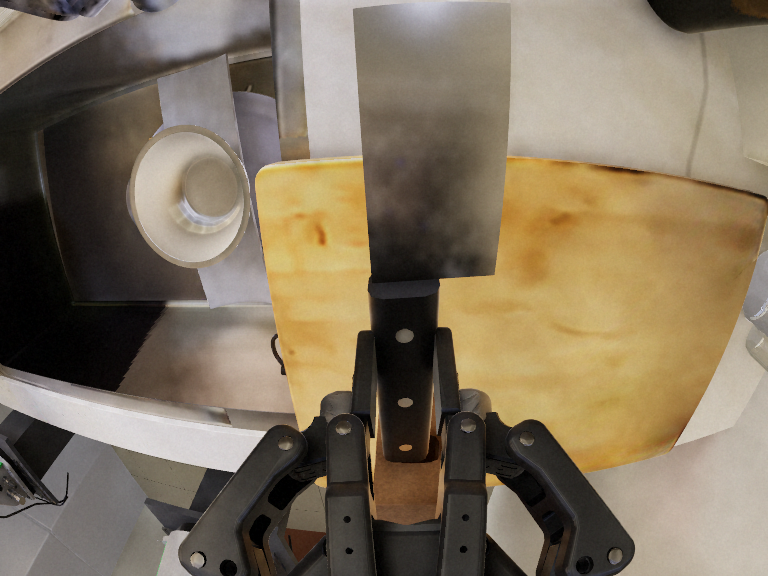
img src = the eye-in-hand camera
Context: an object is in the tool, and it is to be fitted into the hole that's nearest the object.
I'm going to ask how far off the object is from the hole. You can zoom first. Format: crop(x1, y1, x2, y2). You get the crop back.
crop(260, 230, 510, 480)
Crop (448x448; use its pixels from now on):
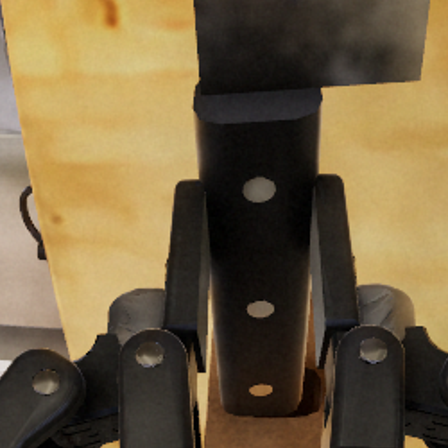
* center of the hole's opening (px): (279, 391)
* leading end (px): (260, 390)
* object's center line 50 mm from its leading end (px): (258, 298)
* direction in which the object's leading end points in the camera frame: [0.06, 0.83, 0.56]
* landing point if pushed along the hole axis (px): (260, 393)
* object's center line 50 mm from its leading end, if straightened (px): (257, 278)

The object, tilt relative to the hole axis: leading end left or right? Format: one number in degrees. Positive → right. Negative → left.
0

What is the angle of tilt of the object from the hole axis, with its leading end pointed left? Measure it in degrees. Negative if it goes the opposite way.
0

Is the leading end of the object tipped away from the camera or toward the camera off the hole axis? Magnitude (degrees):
away, 9°
